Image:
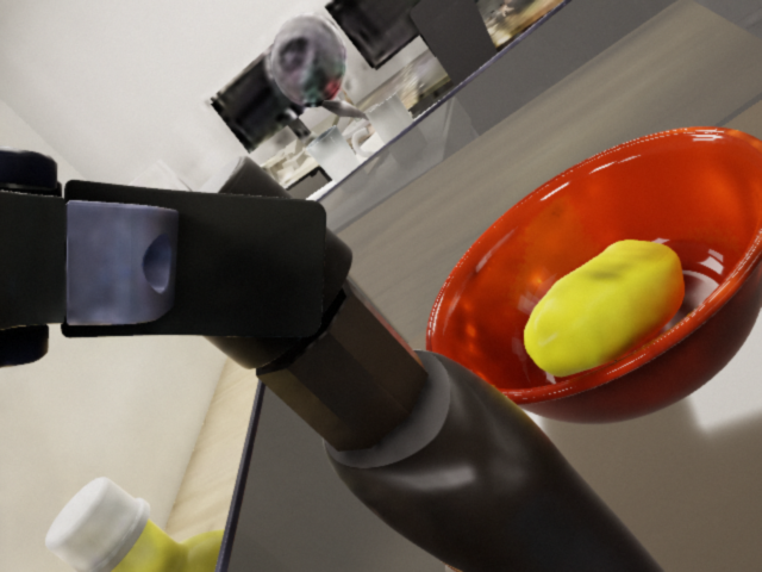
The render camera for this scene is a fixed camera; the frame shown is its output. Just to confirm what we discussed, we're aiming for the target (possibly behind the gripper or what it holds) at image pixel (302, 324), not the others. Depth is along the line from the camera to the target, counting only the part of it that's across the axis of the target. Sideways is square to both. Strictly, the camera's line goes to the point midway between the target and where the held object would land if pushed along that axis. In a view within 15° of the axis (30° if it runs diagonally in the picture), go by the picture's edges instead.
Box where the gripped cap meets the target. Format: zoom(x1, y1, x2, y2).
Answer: zoom(220, 210, 460, 450)
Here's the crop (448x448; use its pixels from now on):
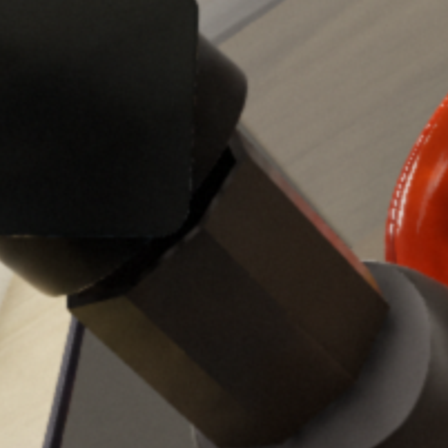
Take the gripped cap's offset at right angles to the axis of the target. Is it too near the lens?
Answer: No
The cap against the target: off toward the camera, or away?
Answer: away
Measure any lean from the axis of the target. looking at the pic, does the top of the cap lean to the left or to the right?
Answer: left
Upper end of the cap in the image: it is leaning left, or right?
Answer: left
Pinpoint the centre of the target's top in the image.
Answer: (153, 213)
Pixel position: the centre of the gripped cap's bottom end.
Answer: (141, 179)
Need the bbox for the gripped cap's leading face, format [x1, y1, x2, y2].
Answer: [38, 67, 250, 299]
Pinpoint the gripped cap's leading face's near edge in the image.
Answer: (179, 215)
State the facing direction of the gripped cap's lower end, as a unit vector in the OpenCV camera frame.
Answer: [0.67, 0.64, 0.39]
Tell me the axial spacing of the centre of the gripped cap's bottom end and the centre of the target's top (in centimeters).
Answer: 0.26
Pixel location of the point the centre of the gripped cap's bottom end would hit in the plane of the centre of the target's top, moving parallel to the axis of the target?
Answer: (158, 196)
